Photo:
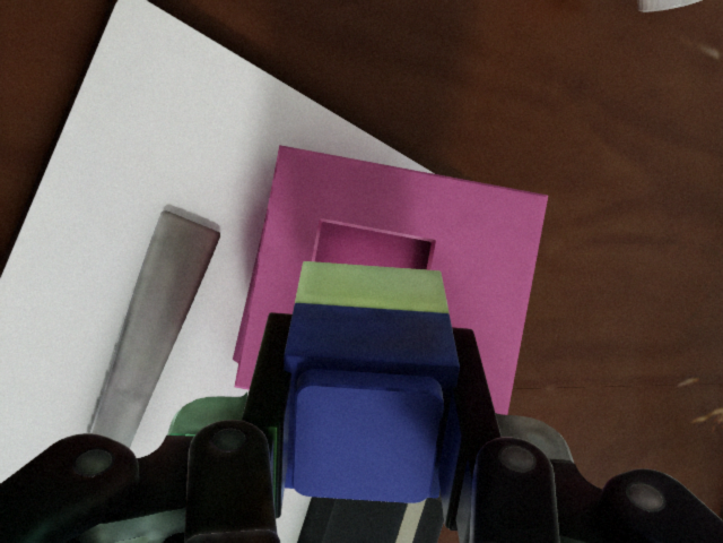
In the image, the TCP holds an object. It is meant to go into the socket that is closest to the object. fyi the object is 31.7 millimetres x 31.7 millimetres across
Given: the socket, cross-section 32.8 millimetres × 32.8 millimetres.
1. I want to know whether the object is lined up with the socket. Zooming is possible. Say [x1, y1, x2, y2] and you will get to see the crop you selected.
[180, 150, 550, 520]
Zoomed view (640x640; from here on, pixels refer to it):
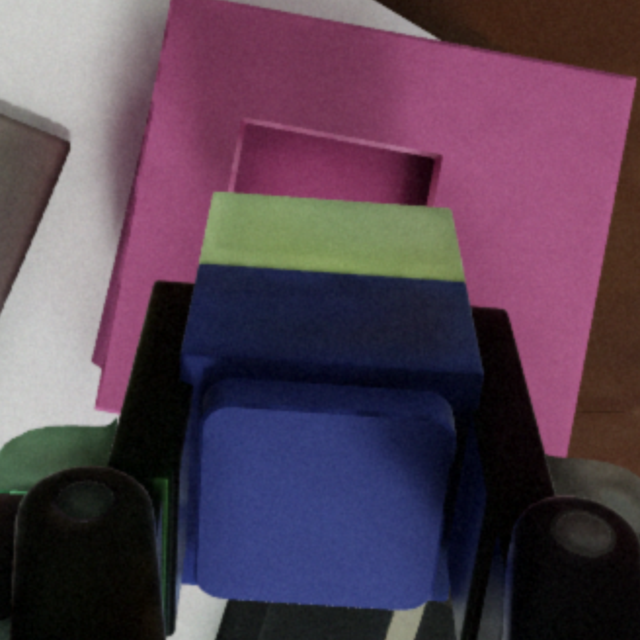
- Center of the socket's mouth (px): [323, 236]
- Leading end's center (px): [323, 301]
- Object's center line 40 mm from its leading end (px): [321, 490]
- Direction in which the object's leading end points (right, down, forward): [0.01, -0.44, 0.90]
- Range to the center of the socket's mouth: 19.5 cm
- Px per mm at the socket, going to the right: 6.3
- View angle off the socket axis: 1.2°
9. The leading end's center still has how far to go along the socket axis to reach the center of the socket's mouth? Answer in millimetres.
Unclear from nearly end-on: roughly 23 to 44 mm. A look from the side would help.
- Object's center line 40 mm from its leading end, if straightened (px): [326, 329]
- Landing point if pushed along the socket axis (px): [322, 289]
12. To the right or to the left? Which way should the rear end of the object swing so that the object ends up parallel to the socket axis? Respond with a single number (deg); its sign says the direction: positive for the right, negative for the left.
0.8
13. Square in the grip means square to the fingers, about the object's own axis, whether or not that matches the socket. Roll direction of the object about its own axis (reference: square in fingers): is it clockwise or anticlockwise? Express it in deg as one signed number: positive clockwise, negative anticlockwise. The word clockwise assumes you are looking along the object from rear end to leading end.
-1.1
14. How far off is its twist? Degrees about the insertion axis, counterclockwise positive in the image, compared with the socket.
+6.2
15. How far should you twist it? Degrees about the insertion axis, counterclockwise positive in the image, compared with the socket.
-6.2
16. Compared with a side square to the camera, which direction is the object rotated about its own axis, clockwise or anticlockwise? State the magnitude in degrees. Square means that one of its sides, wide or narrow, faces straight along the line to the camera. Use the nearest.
Clockwise, 3.7°
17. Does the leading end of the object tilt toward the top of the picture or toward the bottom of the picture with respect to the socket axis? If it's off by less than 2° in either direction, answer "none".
Up
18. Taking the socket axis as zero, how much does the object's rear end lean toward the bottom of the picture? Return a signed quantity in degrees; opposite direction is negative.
26.5
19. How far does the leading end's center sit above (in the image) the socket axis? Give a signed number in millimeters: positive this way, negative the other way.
-8.4
